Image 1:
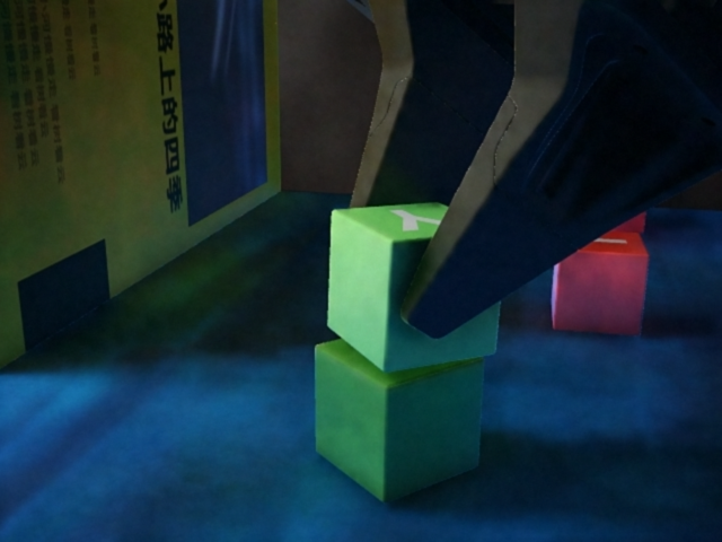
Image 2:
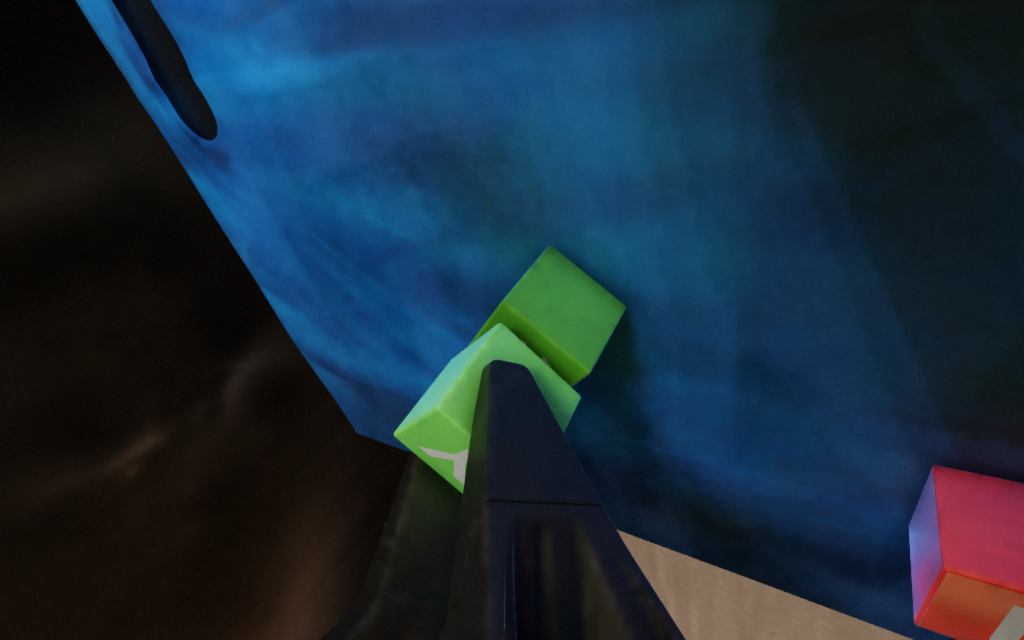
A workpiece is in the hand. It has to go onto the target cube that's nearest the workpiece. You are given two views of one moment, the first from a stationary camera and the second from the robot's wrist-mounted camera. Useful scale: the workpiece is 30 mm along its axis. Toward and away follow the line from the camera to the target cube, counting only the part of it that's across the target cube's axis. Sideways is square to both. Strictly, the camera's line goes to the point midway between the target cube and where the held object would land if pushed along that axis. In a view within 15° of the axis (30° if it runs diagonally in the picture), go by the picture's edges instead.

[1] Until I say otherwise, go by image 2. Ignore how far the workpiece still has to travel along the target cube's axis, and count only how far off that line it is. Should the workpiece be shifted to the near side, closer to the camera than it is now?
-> Yes

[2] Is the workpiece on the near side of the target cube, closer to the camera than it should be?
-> No

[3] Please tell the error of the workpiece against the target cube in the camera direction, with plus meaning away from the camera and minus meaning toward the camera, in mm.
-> +3.2 mm

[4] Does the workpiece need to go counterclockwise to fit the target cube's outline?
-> Yes

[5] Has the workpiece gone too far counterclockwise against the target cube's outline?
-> No

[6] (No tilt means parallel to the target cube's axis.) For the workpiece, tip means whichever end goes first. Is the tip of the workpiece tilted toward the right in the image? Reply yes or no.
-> no

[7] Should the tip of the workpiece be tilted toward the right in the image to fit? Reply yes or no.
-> yes
